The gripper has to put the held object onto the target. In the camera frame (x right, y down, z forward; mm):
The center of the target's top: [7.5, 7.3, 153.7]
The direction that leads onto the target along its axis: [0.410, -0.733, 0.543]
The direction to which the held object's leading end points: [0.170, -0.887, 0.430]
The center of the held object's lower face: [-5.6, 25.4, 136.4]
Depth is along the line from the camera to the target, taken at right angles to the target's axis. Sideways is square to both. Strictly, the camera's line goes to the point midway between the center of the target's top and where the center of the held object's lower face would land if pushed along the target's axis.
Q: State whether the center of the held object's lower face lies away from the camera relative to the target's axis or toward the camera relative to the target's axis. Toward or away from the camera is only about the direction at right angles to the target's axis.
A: Toward
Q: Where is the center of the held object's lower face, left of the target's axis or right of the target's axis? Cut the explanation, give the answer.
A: Left
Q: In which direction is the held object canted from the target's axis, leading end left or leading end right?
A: Left
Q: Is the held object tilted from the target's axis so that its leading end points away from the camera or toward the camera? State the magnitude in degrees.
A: 7.4° toward
